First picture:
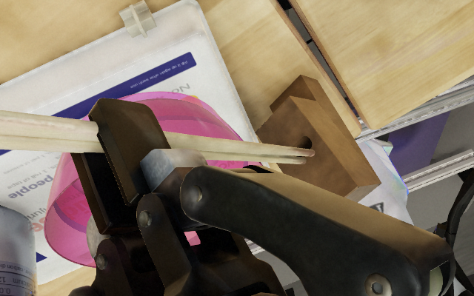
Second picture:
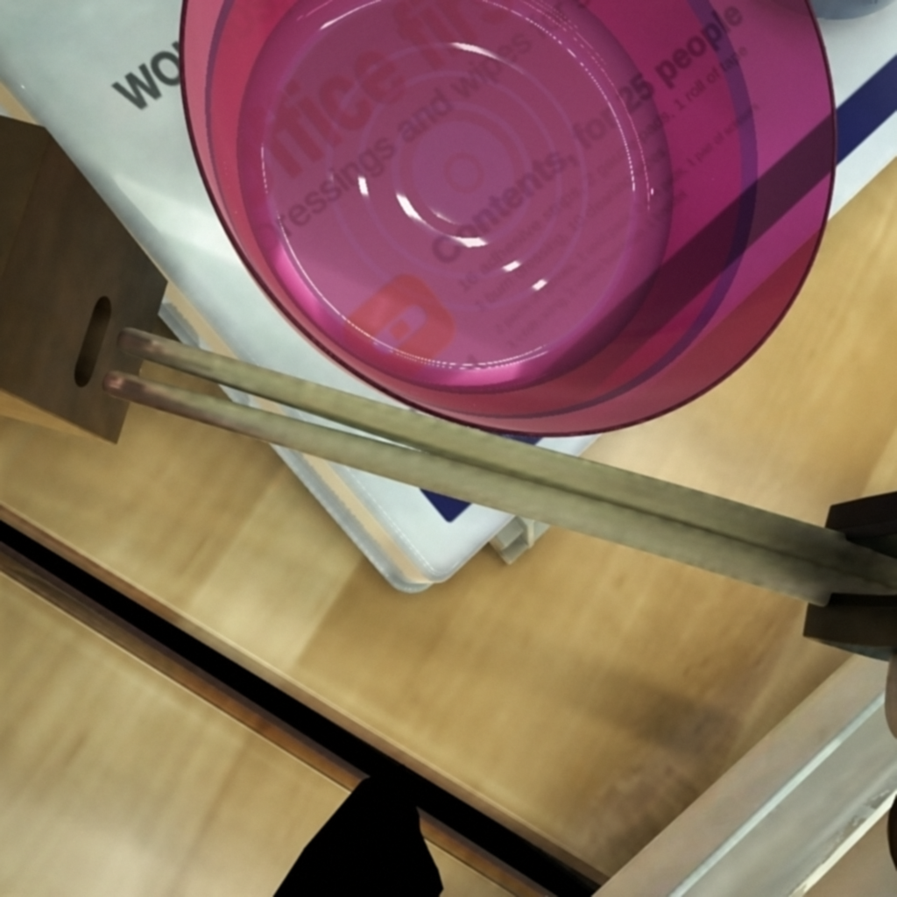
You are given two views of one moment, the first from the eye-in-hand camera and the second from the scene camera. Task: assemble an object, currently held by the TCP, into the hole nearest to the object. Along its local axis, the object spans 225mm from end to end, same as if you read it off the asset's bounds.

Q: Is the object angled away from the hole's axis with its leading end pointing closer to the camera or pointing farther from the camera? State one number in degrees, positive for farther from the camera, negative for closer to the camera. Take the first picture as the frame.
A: -1.3

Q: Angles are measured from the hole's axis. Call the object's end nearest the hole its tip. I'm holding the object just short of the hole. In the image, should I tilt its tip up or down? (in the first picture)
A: Up

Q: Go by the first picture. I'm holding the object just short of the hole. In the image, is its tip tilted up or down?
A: Down

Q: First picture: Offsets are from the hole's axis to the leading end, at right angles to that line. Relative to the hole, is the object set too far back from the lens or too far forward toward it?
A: Too far forward toward the lens, 8.5 mm.

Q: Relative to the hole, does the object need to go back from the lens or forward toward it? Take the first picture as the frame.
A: Back from the lens, 8.5 mm.
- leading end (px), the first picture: (308, 157)
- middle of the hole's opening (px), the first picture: (301, 147)
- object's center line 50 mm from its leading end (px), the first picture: (254, 152)
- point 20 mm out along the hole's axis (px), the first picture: (282, 147)
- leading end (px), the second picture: (112, 358)
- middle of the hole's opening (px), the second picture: (93, 341)
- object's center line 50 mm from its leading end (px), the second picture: (431, 453)
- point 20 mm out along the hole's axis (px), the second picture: (214, 374)
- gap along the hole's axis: 6.9 mm
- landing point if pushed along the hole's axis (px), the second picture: (67, 347)
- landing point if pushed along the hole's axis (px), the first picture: (314, 157)

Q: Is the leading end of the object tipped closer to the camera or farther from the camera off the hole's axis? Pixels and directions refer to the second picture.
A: closer

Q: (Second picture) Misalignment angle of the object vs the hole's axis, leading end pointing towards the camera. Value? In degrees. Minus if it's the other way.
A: 3.0
